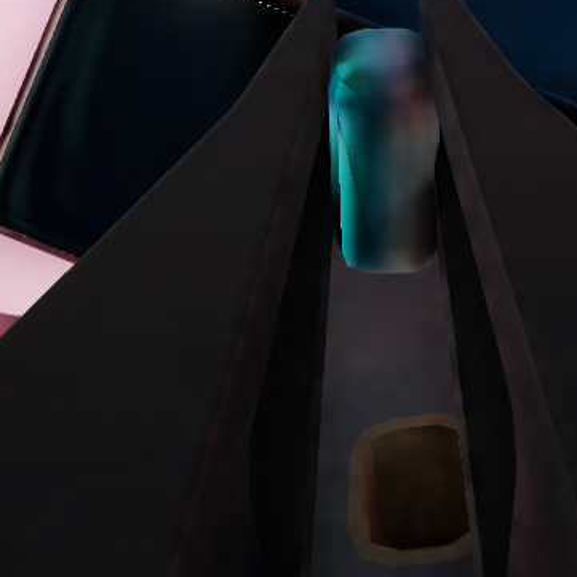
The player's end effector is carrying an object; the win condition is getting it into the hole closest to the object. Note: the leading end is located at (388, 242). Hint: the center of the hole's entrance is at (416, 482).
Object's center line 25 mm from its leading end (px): (383, 67)
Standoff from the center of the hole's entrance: 32.0 mm
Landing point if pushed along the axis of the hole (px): (418, 482)
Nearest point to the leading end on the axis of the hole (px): (387, 242)
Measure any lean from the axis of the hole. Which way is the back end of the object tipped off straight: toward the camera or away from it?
The back end is tipped toward the camera.
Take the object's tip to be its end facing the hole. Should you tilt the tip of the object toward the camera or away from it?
toward
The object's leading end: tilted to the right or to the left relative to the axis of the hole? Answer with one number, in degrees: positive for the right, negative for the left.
-5
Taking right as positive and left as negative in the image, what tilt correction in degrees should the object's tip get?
5°
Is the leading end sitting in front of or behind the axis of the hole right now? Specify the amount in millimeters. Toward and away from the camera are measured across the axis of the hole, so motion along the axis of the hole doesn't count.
In front, 0.1 mm
